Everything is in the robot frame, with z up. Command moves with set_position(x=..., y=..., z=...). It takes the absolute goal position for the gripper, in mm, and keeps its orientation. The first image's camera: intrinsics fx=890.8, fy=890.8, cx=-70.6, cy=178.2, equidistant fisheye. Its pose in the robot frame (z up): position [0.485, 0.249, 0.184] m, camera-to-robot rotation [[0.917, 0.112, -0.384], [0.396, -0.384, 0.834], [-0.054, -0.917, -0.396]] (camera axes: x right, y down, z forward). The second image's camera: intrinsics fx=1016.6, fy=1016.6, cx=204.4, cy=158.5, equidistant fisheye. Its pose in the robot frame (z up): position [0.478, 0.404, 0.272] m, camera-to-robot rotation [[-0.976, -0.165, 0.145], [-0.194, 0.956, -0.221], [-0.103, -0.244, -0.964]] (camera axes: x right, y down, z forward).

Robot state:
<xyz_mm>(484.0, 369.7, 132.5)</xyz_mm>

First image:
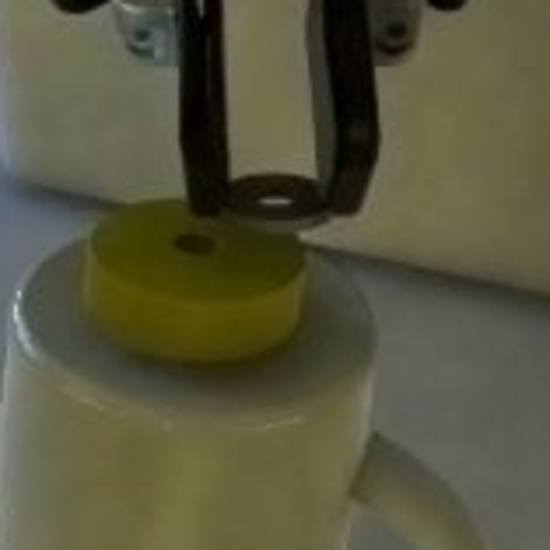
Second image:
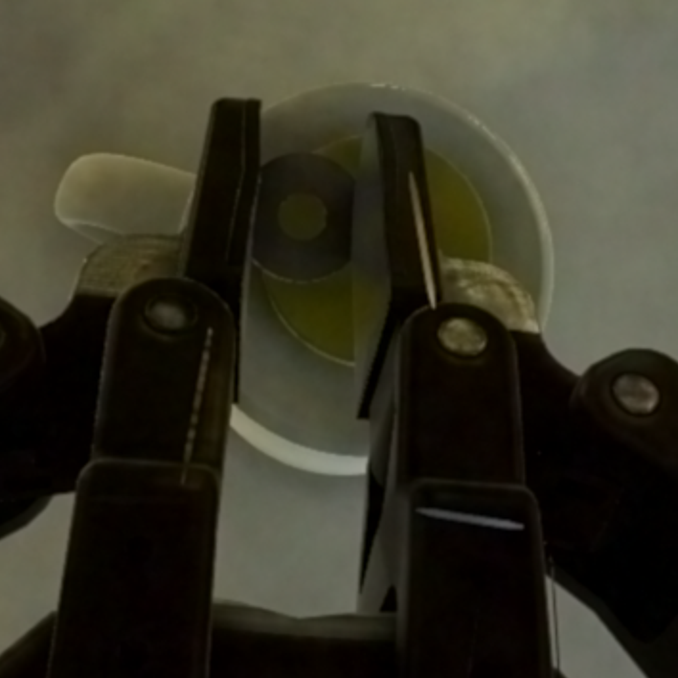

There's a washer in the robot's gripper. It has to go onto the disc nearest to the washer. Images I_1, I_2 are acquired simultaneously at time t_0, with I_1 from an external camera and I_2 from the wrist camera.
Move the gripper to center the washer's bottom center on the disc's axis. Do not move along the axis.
set_position(x=472.1, y=370.6, z=132.5)
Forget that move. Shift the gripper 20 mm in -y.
set_position(x=484.0, y=349.7, z=132.5)
